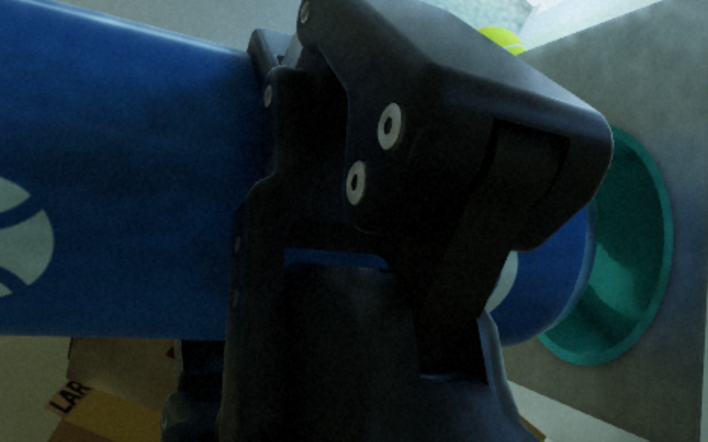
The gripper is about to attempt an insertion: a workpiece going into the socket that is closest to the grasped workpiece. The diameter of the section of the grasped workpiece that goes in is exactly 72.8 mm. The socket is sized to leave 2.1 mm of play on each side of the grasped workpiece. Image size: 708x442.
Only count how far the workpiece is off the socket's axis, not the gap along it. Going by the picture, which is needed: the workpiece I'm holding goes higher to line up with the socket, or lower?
higher
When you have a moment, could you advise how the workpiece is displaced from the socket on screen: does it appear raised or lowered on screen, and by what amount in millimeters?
Lowered, 0.8 mm
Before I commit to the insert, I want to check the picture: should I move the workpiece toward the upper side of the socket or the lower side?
Move it toward the upper side in the picture.
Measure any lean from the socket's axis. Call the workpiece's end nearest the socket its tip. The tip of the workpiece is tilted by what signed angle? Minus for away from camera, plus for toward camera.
-3.0°
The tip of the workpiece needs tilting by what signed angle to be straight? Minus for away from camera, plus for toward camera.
+3.0°
